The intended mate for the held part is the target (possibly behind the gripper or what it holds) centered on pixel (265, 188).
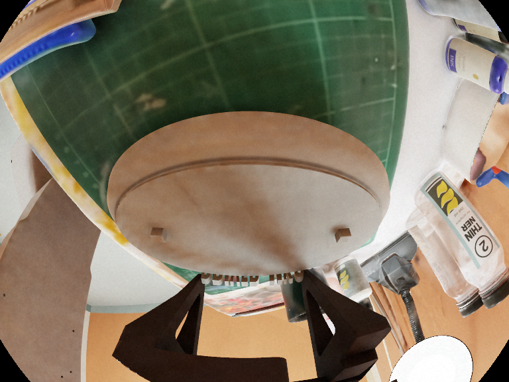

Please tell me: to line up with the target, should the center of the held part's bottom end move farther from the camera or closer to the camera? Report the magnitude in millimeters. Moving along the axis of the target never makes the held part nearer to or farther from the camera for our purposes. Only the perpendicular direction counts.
5.7 mm farther
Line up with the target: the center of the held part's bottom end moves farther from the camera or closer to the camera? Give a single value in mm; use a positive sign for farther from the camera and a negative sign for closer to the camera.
5.7
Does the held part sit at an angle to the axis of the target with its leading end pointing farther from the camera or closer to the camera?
Closer
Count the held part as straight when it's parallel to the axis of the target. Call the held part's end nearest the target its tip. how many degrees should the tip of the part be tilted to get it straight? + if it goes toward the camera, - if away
-4°
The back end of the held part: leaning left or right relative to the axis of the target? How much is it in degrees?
10° left
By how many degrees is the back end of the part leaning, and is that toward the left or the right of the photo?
10°, toward the left.
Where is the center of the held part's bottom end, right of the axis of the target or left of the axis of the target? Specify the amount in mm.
14.5 mm left
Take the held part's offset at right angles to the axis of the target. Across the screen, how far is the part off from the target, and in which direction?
14.5 mm to the left
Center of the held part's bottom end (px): [247, 220]
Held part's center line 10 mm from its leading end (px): [247, 236]
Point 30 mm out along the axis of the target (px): [278, 225]
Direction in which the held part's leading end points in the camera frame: [-0.02, -0.75, 0.67]
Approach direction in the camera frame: [-0.18, -0.66, 0.73]
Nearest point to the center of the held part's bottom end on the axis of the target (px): [276, 219]
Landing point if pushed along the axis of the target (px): [241, 188]
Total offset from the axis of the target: 15.6 mm
